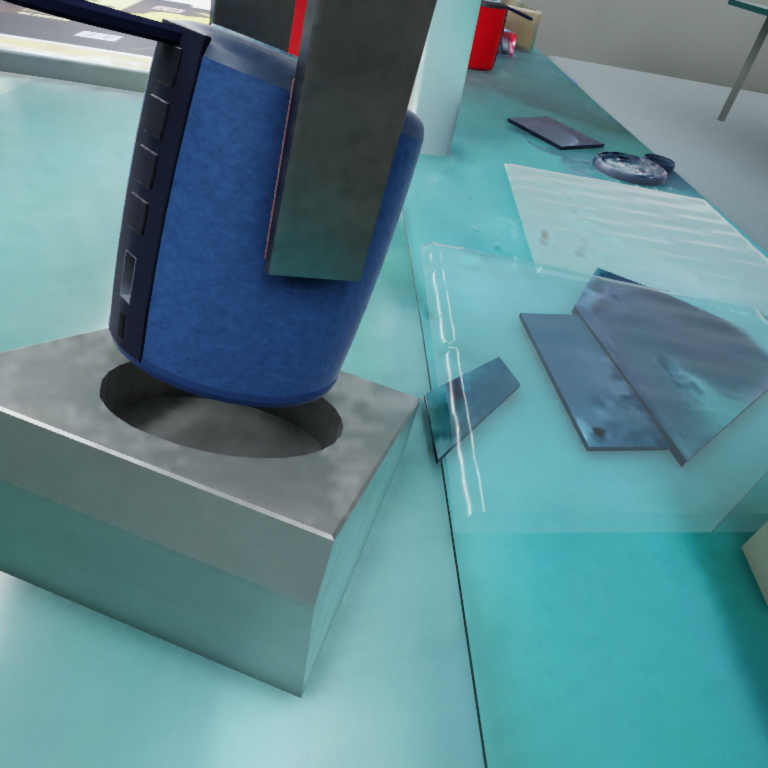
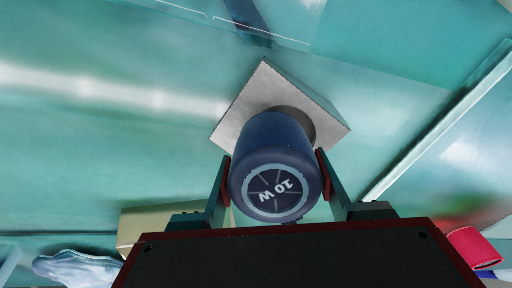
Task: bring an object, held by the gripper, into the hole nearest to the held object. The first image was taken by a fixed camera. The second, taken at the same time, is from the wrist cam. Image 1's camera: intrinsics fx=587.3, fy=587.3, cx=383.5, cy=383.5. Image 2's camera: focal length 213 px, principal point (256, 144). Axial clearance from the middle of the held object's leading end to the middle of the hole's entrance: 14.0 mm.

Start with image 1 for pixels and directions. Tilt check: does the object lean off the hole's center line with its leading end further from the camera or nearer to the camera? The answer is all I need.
further

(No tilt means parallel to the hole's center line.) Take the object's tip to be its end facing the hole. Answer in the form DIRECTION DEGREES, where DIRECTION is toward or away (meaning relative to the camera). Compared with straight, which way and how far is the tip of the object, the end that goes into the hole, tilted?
away 8

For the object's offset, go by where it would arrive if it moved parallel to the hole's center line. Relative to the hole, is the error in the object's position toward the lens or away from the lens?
Away from the lens

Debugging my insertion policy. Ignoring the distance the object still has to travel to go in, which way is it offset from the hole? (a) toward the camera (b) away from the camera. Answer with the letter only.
b

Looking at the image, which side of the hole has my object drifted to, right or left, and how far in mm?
Left, 3 mm

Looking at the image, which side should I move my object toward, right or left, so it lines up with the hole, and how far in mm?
Right, 3 mm

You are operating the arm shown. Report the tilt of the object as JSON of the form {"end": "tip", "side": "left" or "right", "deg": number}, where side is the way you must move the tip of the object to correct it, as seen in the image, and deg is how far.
{"end": "tip", "side": "right", "deg": 3}

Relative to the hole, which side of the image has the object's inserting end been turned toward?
Left

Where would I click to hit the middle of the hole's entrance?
(228, 400)

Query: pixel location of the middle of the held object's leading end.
(229, 348)

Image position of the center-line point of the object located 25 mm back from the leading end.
(248, 279)

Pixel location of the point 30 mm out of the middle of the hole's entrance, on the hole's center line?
(247, 312)

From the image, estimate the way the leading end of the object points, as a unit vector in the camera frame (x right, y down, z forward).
[-0.34, 0.85, 0.40]

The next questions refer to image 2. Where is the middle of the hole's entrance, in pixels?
(282, 136)

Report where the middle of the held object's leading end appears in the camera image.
(271, 141)

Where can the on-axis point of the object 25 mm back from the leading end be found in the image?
(272, 152)

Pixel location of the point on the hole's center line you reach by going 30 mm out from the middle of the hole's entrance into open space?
(280, 148)

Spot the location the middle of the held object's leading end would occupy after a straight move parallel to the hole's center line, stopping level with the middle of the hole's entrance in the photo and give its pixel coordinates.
(273, 136)

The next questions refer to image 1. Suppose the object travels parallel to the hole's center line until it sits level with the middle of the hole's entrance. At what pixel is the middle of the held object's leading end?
(221, 386)

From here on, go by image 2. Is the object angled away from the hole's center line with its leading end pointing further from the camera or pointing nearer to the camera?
further

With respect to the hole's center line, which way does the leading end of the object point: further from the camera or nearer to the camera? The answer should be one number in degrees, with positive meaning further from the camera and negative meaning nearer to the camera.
2

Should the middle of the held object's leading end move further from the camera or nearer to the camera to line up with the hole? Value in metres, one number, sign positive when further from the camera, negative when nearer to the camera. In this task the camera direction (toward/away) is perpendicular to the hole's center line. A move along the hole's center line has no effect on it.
-0.002

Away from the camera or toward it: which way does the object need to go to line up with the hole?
toward

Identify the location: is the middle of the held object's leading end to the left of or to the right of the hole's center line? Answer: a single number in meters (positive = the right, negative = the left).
-0.011
